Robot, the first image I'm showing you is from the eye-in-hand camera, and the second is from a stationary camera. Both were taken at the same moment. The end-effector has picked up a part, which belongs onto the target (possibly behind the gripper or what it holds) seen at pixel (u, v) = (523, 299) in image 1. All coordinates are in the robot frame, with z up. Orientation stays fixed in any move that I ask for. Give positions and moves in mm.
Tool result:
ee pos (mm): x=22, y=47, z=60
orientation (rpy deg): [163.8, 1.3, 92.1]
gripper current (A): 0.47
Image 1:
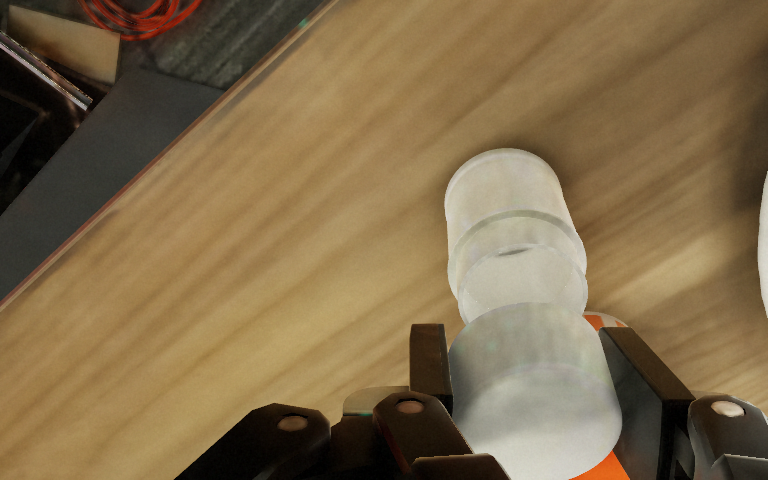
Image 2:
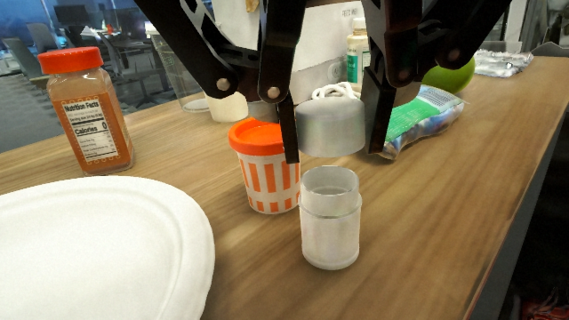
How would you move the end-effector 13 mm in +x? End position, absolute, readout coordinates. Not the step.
x=35, y=47, z=60
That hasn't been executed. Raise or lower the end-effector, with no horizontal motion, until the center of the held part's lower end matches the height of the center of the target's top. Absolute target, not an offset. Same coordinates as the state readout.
x=22, y=47, z=42
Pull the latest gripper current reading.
0.47 A
